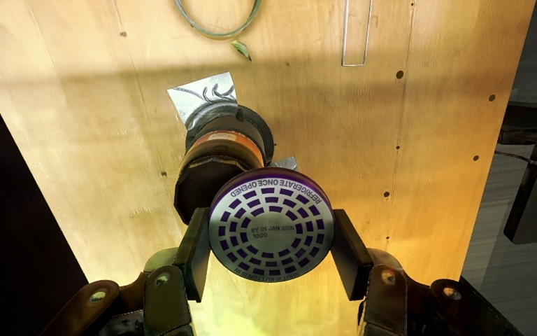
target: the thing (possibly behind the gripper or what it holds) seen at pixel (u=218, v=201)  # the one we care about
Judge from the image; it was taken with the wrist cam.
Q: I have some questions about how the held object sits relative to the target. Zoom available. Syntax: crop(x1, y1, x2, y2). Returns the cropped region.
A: crop(140, 40, 430, 330)
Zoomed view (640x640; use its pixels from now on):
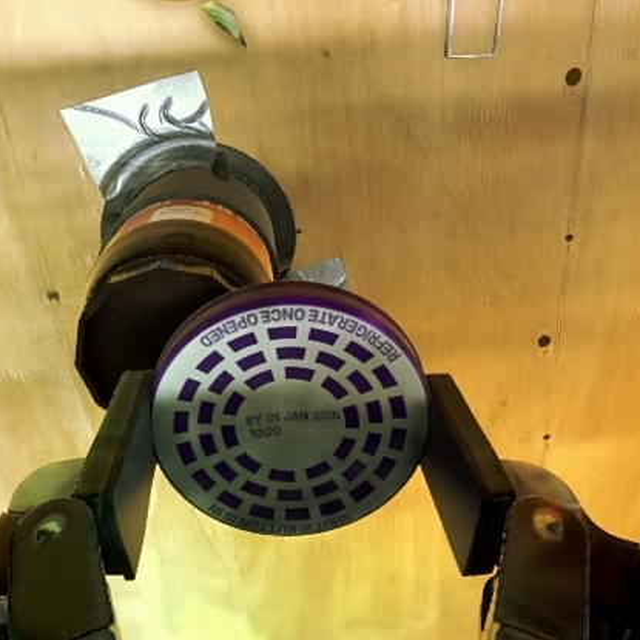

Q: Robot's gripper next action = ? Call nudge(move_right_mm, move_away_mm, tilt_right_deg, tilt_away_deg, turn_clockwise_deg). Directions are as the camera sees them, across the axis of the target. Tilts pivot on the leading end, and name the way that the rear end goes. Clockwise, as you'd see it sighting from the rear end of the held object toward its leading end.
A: nudge(-32.2, 9.1, 4, -1, 0)

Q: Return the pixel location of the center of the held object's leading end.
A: (289,406)

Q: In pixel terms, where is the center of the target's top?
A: (172,356)

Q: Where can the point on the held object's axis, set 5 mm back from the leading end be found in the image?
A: (290,419)

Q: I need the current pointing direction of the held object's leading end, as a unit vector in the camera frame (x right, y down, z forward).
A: [-0.02, -0.37, 0.93]

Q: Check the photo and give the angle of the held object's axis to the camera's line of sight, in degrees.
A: 35.2

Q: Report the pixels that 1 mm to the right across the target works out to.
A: 3.2

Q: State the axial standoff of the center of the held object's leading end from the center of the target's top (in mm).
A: 40

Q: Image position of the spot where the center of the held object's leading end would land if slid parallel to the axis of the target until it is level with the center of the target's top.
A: (276,332)

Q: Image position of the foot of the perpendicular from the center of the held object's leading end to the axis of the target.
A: (154,438)
